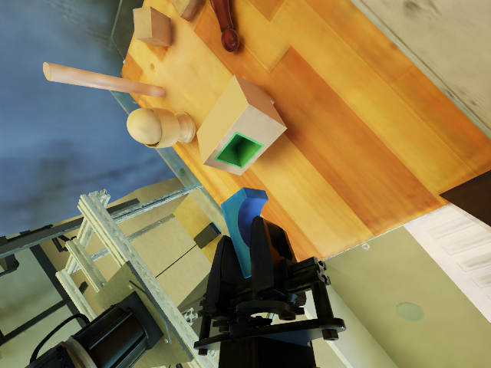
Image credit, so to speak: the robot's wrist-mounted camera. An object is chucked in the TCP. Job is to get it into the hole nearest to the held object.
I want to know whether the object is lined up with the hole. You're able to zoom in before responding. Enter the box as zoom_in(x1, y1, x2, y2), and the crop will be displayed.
zoom_in(160, 110, 320, 270)
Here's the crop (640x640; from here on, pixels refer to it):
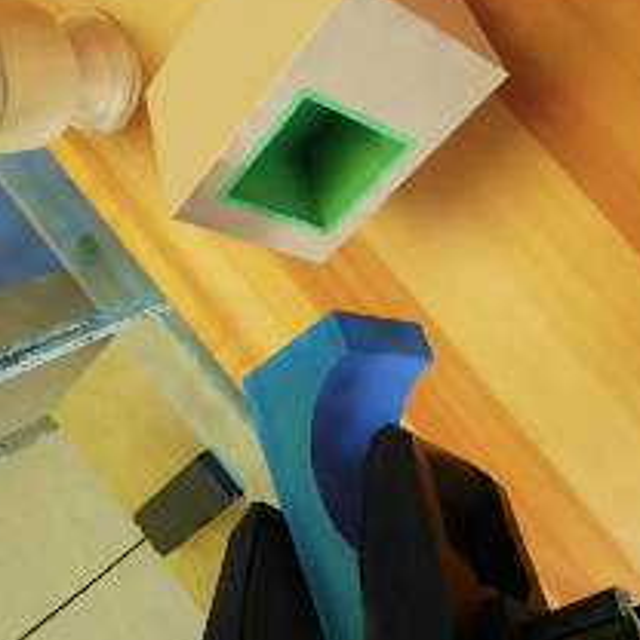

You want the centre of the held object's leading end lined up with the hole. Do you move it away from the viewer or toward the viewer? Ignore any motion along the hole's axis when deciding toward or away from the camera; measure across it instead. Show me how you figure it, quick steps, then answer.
Leading end at [331, 349], hole at [317, 170]
Gap along the axis ≈ 37.0 mm
Pushed straight in, it lands at [293, 224]
Its miss has a component of 44.4 px away from the viewer
Scale that way ≈ 2.87 px/mm
Offset = 44.4 / 2.87 = 15.5 mm
=> Toward

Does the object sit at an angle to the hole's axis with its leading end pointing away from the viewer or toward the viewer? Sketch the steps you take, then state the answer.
If it were straight, the object would be seen about 59° from end-on
It's seen about 68° from end-on
Its back end leans 68 - 59 = 9° away from the viewer, so its leading end points toward the viewer
=> Toward

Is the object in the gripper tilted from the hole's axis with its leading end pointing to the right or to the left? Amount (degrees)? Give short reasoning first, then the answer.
Leading end at [331, 349]
20 mm back along its center line: [362, 434]
If it were straight, that would be at [356, 431]
The difference has a component of 4.9 px to the right
At about 4.93 px/mm, that's 4.9 / 4.93 = 1.0 mm
Its back end leans asin(1.0 / 20) = 3° that way, so its leading end points to the left
=> Left, 3°

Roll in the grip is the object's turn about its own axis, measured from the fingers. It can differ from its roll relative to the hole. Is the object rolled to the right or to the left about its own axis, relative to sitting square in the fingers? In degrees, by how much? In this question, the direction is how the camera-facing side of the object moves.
0°
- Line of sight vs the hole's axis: 46°
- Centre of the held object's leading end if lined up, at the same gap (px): [361, 298]
